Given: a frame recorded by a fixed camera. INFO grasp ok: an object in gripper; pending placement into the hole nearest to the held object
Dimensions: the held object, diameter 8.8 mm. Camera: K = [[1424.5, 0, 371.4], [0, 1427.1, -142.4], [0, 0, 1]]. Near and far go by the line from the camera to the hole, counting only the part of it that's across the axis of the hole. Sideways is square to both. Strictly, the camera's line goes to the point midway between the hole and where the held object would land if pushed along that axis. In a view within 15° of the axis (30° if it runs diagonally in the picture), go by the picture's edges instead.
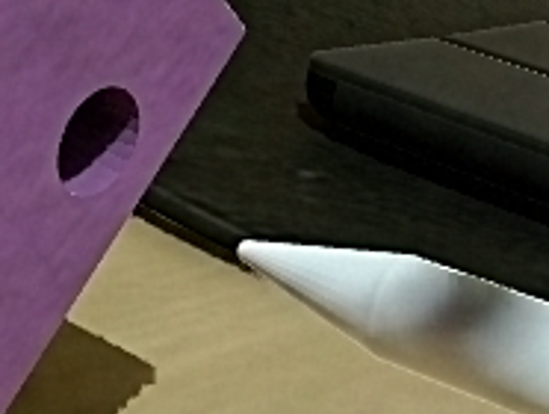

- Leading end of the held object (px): (240, 248)
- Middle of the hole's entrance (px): (99, 141)
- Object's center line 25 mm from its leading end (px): (481, 338)
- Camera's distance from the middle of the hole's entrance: 13.9 cm
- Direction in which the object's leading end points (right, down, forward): [-0.83, -0.14, 0.54]
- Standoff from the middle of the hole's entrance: 15.6 mm
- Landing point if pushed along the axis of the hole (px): (116, 191)
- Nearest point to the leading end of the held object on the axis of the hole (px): (226, 196)
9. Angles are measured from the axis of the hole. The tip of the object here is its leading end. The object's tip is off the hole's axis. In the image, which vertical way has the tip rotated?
Down
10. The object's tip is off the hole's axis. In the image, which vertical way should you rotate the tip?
Up
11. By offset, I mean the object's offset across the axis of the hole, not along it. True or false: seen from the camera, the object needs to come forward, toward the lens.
True
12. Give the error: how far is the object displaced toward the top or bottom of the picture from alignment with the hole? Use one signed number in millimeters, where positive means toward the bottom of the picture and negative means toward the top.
+3.6 mm
